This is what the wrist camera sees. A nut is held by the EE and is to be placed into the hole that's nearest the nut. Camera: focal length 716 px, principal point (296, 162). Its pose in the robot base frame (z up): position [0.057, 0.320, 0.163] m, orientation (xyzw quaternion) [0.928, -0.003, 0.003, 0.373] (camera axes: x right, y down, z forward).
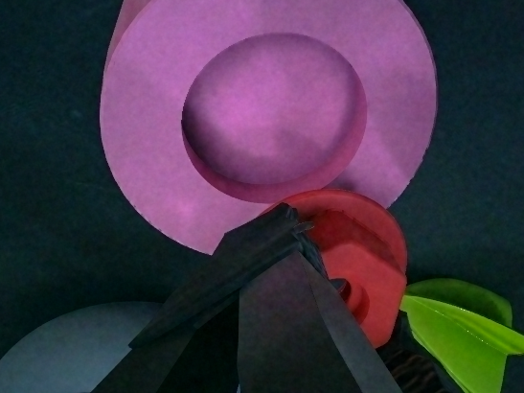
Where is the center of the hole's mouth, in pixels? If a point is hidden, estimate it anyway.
(276, 123)
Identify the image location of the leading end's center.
(317, 268)
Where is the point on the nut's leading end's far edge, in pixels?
(341, 335)
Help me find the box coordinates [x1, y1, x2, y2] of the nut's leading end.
[225, 187, 404, 342]
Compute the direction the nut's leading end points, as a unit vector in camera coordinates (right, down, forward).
[-0.20, -0.42, 0.88]
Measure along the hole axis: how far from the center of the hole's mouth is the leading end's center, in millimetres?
15 mm
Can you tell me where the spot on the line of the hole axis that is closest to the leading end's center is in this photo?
(290, 159)
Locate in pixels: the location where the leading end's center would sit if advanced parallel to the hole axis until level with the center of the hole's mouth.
(302, 225)
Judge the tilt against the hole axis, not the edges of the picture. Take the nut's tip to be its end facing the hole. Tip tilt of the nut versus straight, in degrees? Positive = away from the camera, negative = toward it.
+3°
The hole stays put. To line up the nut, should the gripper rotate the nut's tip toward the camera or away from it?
Rotate the tip 3° toward the camera.
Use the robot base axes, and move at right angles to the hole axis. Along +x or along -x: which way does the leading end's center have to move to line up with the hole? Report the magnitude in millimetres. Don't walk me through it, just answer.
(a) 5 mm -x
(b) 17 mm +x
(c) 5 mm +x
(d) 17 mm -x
a
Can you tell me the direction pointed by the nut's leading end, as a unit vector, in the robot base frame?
[-0.20, -0.31, -0.93]
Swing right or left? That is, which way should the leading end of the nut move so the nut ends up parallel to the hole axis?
Right
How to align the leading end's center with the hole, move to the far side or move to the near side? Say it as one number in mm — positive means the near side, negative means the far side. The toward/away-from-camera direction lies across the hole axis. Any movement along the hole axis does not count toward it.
24
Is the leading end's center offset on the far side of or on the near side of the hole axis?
Far side
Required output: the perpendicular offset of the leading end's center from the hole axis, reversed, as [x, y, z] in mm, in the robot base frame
[-4.8, 23.2, -5.3]
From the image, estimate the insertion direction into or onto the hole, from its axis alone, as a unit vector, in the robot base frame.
[-0.18, -0.26, -0.95]
